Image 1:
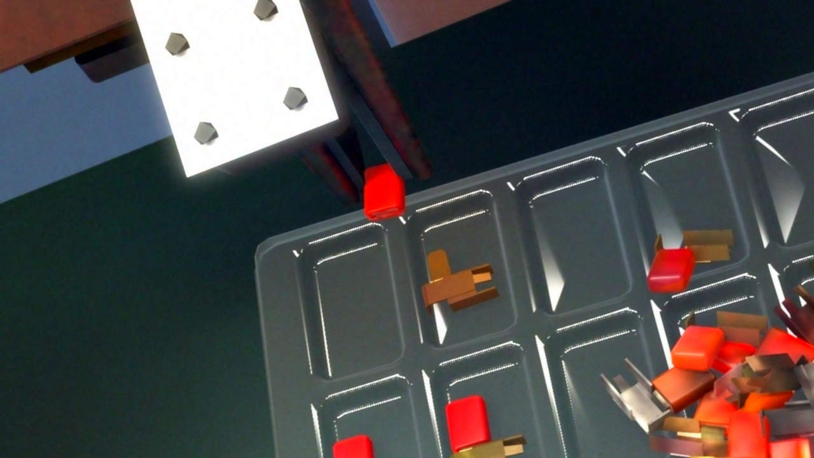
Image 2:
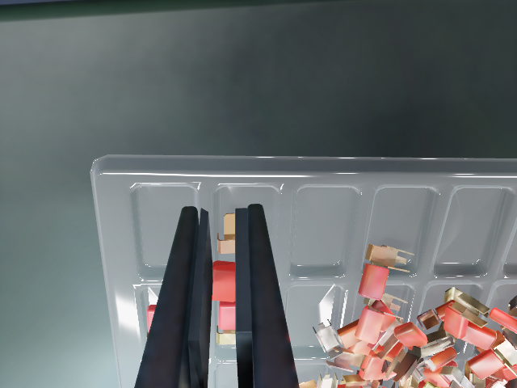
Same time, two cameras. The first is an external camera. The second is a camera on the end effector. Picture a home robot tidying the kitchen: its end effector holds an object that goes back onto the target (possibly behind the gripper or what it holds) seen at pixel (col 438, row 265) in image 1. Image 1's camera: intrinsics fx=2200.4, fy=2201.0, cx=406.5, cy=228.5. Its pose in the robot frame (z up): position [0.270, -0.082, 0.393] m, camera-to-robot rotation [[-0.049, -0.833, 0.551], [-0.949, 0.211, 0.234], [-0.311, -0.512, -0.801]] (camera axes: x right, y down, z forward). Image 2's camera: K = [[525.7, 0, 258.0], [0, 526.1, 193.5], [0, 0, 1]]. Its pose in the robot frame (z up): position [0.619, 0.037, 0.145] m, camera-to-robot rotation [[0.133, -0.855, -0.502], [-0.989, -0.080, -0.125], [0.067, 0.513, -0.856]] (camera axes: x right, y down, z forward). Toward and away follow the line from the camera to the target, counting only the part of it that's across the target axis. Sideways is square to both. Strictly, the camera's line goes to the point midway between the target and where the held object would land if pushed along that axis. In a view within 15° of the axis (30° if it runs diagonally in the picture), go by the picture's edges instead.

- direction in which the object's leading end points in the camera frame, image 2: [-0.04, -0.53, 0.85]
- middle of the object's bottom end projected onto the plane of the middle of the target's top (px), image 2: [223, 220]

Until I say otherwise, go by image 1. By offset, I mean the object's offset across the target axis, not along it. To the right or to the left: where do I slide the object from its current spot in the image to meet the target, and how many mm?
To the right, 1.7 mm

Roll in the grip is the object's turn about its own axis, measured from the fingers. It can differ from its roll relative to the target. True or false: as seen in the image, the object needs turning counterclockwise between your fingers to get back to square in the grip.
True
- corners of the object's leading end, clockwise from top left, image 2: [212, 258], [242, 260], [236, 291], [208, 289]
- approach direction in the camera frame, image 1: [0.31, 0.51, 0.80]

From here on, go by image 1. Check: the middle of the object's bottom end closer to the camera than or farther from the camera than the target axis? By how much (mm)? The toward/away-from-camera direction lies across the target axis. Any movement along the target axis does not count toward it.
farther, 2.2 mm

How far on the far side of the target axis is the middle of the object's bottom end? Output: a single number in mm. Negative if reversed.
2.2

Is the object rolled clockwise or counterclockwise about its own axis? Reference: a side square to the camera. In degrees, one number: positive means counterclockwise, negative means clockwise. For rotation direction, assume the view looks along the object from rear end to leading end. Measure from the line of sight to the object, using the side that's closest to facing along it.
-26
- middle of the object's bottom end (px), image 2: [224, 275]
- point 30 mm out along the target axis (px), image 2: [233, 286]
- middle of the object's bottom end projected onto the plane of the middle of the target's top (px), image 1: [427, 262]
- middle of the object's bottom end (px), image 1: [388, 196]
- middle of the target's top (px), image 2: [230, 224]
